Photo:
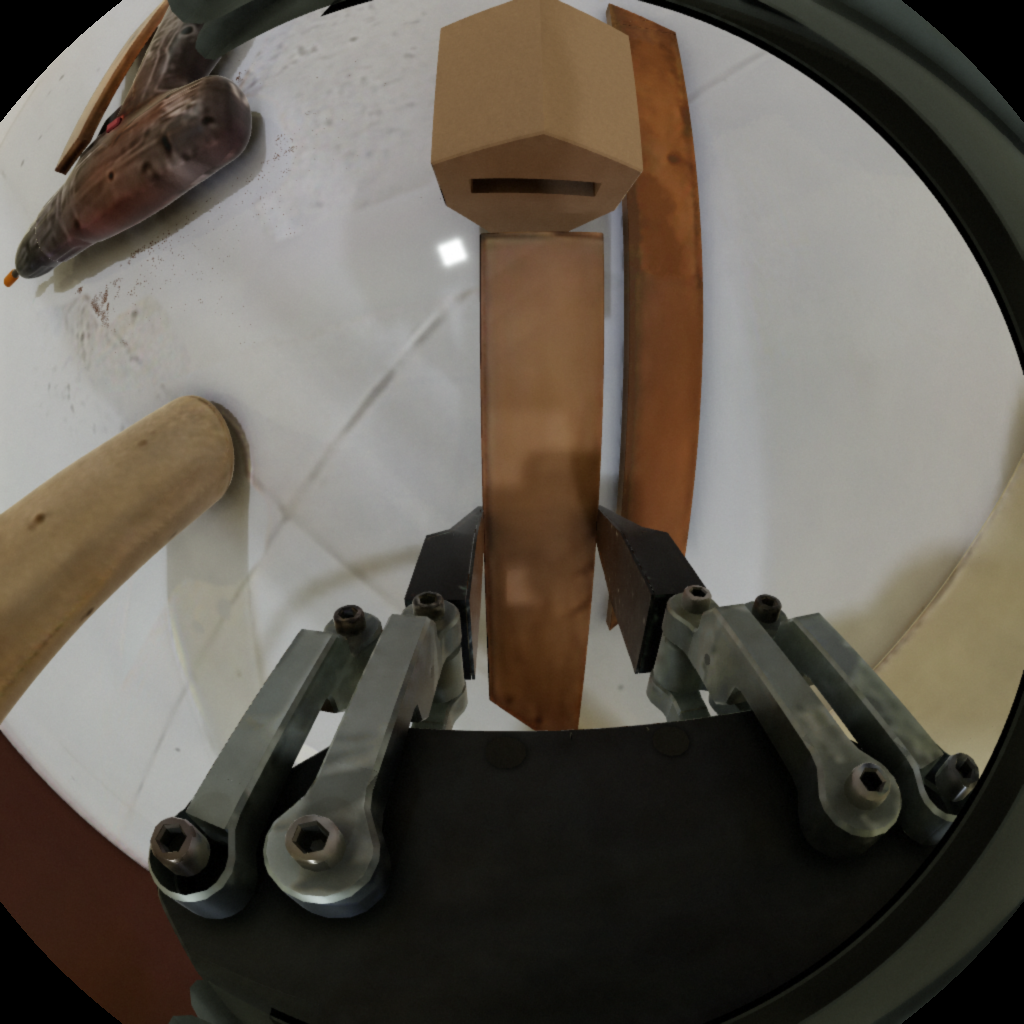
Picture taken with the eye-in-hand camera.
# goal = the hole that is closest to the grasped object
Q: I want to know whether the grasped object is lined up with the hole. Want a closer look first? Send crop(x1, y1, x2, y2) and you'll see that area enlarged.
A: crop(280, 120, 860, 700)
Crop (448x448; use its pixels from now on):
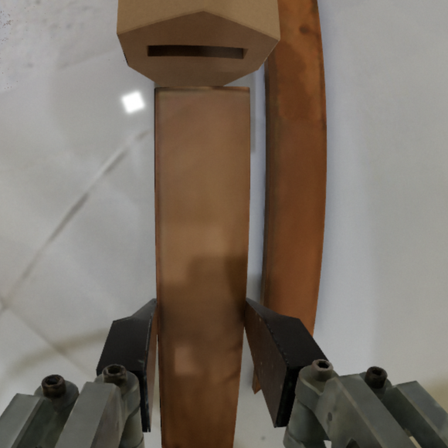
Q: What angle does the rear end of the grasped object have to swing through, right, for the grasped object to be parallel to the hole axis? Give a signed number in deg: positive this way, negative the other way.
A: 0
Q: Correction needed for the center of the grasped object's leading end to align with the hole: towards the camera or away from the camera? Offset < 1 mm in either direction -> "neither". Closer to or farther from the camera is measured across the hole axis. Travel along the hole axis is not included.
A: towards
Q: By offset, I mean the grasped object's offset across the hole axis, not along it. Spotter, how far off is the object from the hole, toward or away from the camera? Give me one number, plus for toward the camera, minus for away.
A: -6.5 mm
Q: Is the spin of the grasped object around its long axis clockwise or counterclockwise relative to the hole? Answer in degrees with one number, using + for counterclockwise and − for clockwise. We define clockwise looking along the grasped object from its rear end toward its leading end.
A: 0
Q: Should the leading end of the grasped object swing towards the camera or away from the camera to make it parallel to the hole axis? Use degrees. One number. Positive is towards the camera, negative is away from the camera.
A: -1
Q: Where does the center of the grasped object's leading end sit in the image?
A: [201, 87]
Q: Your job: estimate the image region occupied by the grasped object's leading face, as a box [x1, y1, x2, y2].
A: [154, 84, 250, 93]
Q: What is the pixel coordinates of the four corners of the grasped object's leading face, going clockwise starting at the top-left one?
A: [154, 84], [250, 86], [244, 93], [155, 91]
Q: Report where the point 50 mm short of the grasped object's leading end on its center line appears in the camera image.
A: [202, 220]
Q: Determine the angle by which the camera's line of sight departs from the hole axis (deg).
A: 65°
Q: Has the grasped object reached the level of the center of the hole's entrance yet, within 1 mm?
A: no
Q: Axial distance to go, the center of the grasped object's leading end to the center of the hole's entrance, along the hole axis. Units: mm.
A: 12.6 mm
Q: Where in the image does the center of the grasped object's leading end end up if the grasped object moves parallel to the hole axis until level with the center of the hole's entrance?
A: [201, 58]
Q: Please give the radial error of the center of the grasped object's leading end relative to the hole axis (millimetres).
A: 6.7 mm
